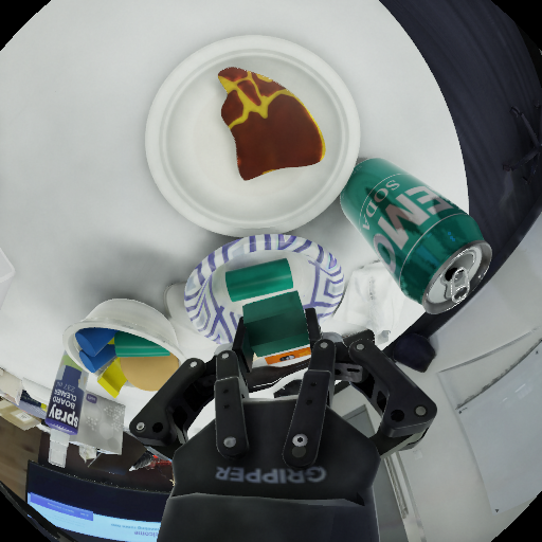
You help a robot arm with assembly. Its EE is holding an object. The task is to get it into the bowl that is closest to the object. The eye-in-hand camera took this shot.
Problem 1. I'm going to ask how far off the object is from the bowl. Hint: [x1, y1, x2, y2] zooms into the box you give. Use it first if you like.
[160, 150, 440, 430]
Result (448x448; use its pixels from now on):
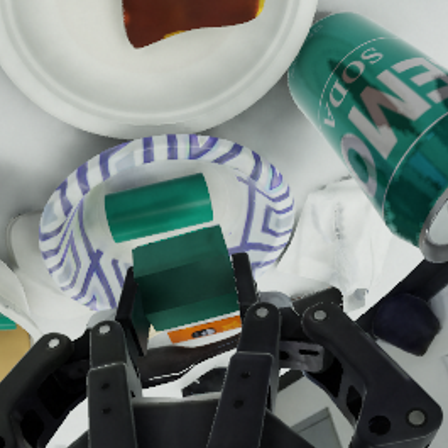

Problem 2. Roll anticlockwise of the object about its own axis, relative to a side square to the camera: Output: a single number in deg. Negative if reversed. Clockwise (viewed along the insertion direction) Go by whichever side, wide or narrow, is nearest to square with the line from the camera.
+7

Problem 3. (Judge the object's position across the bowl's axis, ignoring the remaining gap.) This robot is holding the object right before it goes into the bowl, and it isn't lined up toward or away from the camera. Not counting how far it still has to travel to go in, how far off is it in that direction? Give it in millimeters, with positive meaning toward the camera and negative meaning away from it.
+28.5 mm

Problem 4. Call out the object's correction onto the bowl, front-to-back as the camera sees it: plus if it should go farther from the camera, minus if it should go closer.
+28.5 mm

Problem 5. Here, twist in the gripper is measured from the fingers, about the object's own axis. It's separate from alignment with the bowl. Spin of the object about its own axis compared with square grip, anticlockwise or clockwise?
Anticlockwise

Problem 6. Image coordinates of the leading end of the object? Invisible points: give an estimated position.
[182, 245]

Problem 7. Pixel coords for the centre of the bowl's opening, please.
[172, 250]

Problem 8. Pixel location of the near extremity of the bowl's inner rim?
[153, 161]

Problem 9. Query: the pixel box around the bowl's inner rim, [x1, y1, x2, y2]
[60, 159, 278, 309]

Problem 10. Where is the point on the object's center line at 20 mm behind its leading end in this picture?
[188, 278]

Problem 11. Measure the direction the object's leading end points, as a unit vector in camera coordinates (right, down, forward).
[-0.14, -0.64, 0.75]

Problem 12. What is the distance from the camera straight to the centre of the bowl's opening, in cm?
22.3 cm

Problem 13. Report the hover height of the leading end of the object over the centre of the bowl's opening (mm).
22.3

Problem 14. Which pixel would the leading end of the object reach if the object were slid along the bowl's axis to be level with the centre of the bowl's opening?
[175, 213]

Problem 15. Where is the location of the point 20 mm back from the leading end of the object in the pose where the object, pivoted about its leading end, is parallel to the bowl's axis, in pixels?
[189, 278]

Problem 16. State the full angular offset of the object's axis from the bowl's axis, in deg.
1

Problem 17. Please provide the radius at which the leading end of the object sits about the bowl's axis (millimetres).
29.0
